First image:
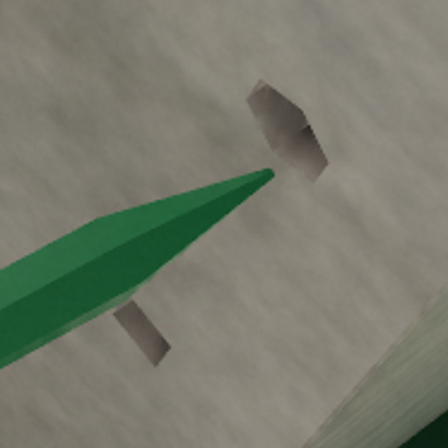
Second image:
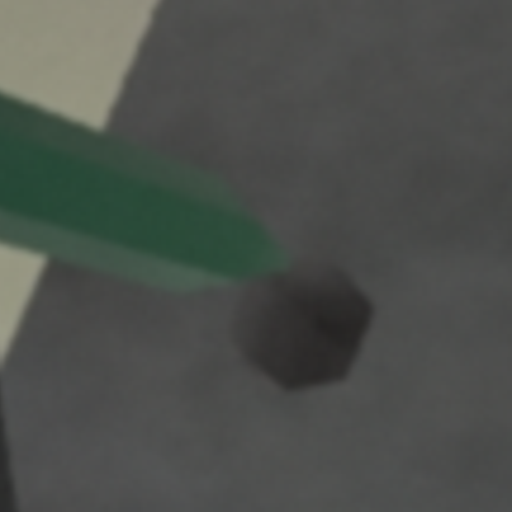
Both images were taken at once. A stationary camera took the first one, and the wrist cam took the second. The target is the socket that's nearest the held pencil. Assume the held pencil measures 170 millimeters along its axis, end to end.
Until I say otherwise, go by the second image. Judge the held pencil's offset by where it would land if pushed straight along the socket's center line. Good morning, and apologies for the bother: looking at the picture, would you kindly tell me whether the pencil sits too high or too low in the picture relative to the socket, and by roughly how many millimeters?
Too high, by 3.4 mm

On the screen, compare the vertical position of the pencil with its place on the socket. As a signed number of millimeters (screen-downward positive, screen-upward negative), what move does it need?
+3.4 mm

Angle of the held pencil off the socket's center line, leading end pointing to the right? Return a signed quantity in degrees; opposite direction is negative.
0

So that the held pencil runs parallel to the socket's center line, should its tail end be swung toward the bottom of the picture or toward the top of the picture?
up
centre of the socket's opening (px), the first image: [287, 131]
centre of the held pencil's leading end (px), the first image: [270, 173]
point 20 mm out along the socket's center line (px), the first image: [98, 267]
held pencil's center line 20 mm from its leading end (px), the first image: [82, 275]
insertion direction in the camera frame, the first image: [0.73, -0.55, 0.40]
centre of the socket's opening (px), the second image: [298, 323]
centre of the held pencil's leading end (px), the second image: [283, 262]
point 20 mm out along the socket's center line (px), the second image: [194, 229]
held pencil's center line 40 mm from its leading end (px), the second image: [64, 190]
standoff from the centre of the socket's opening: 2.1 mm
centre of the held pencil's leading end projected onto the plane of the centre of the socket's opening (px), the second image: [294, 272]
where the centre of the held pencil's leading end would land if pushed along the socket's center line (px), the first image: [290, 159]
